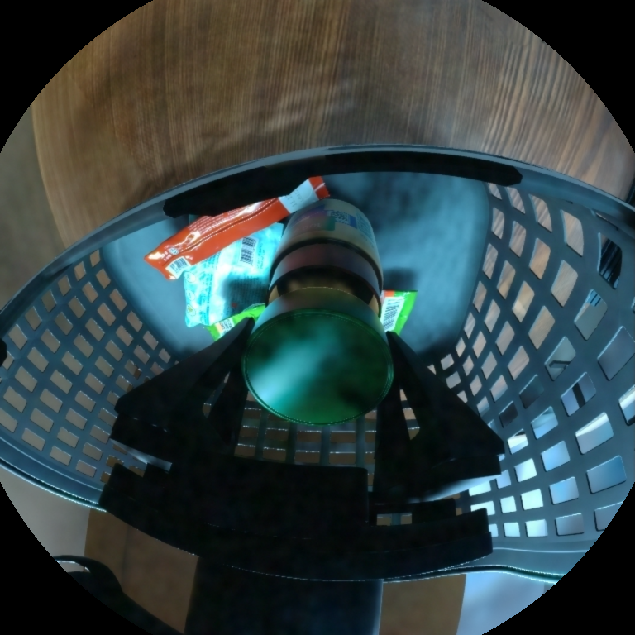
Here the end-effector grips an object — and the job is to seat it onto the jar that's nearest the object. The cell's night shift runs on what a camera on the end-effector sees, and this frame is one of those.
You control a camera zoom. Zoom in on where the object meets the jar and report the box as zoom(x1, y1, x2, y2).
zoom(240, 220, 440, 420)
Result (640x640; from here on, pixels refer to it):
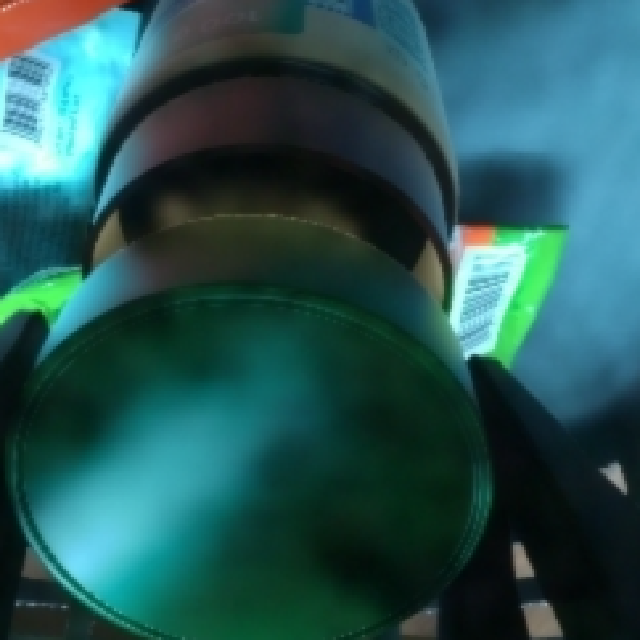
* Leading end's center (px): (253, 418)
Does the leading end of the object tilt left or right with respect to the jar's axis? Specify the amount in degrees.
0°
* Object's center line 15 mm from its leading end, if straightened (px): (245, 503)
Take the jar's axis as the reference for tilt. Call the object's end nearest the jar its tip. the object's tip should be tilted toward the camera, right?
yes
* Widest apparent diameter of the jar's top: 375 px
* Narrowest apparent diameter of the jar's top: 270 px
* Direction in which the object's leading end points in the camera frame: [0.06, -0.46, 0.89]
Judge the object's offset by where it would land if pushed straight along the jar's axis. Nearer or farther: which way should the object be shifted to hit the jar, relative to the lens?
Nearer
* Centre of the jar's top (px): (265, 302)
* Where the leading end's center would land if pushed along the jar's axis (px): (261, 340)
